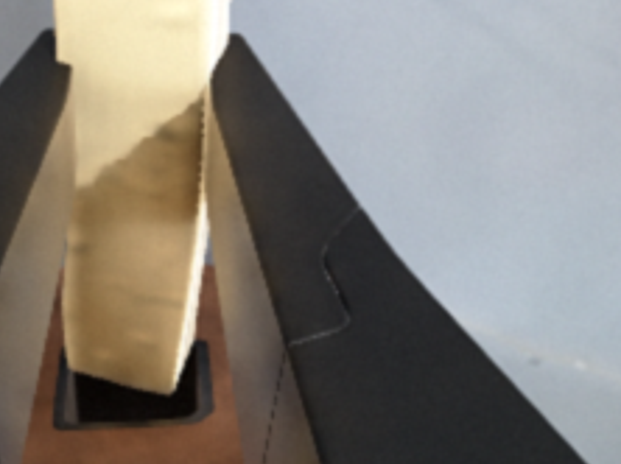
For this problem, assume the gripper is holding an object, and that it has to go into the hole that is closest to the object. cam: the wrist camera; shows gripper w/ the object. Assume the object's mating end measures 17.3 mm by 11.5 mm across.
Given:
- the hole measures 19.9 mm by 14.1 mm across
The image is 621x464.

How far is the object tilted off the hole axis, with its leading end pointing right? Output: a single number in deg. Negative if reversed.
-1

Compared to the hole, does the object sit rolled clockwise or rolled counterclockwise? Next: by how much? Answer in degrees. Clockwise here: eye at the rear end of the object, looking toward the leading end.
20 degrees clockwise

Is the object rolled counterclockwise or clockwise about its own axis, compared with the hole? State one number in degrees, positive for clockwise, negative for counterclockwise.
+20

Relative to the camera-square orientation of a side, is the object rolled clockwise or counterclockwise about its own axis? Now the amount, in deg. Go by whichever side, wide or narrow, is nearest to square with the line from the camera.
19 degrees clockwise

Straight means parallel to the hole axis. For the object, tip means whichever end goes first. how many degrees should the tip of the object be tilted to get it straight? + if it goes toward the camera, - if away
+9°

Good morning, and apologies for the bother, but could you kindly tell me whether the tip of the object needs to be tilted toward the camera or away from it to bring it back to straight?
Toward

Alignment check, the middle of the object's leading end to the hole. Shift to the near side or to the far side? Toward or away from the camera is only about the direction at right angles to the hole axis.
Near side

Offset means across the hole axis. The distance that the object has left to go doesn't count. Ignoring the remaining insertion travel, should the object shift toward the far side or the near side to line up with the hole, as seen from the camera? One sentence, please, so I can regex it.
It should shift toward the near side.

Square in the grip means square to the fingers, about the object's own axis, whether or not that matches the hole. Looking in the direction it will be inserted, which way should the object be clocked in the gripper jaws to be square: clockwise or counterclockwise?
Counterclockwise

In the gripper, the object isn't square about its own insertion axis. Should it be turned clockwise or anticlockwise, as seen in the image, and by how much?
anticlockwise, 17°

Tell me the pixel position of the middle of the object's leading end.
[131, 355]

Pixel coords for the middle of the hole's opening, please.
[133, 383]

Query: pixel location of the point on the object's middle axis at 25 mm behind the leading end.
[131, 246]

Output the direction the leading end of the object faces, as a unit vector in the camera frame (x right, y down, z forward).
[-0.03, 0.71, 0.70]

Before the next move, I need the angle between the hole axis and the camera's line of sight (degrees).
41

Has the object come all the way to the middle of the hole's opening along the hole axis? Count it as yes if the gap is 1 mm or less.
No

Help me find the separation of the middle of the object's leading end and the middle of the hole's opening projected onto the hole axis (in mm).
5.0

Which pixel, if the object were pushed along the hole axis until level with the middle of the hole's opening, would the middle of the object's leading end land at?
[133, 379]
